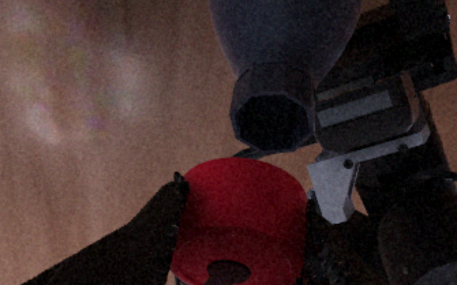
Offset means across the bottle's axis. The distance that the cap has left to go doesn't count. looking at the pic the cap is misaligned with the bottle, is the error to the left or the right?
to the left
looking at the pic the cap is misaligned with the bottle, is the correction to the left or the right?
to the right
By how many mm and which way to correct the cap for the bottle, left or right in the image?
6 mm right
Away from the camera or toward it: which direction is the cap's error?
Toward the camera.
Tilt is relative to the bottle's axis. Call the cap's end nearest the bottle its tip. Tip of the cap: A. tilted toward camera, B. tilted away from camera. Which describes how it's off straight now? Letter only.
A
